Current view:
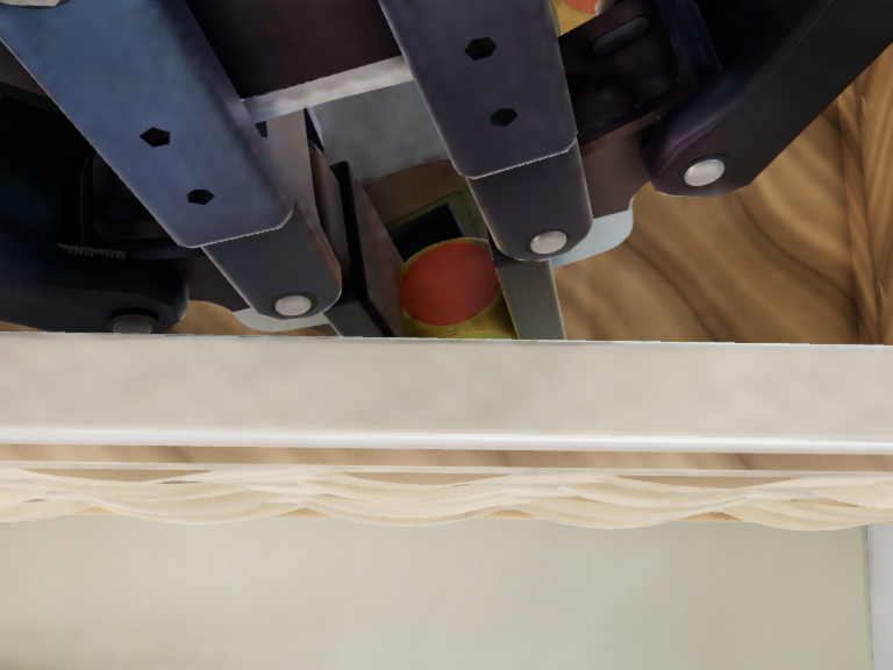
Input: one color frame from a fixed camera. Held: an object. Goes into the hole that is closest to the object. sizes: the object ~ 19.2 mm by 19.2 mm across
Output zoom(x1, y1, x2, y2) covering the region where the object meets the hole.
zoom(230, 70, 580, 420)
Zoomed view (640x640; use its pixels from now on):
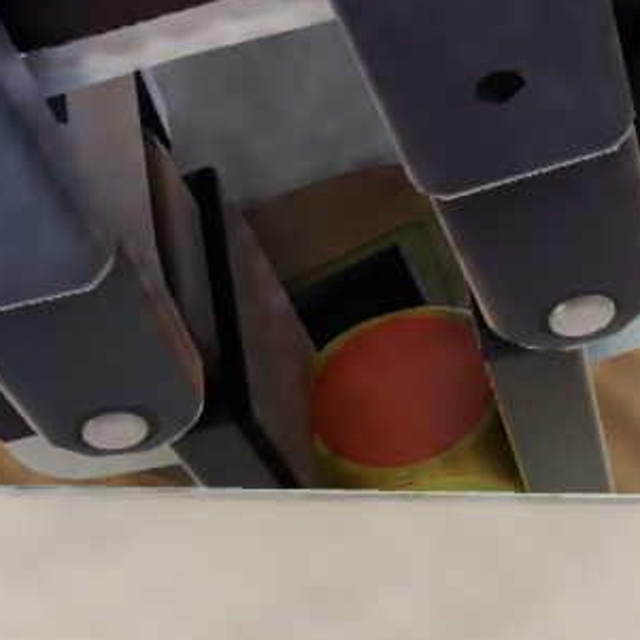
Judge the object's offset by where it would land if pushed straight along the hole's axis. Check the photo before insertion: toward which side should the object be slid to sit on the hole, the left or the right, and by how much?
The left, 5.7 mm
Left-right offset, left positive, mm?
-5.7 mm
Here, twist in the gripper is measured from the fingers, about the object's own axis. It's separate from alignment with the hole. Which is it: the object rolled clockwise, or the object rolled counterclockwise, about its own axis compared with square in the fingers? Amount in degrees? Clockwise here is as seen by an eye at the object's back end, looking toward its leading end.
Counterclockwise, 1 degree
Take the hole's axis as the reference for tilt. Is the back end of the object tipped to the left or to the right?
left
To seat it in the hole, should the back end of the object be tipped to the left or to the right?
right
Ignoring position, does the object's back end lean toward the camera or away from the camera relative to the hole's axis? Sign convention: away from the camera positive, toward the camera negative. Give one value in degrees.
-12
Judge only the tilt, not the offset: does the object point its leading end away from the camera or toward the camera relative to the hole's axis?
Away
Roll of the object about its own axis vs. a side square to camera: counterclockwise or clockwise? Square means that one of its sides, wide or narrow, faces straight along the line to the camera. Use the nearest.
Counterclockwise
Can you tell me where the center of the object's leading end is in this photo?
[414, 374]
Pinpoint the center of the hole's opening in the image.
[331, 339]
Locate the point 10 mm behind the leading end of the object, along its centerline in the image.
[428, 457]
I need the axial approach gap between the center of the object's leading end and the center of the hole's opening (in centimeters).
0.85 cm
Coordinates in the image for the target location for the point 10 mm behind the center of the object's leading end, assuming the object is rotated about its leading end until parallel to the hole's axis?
[456, 460]
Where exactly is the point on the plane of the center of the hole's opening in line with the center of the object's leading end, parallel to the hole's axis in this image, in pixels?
[381, 305]
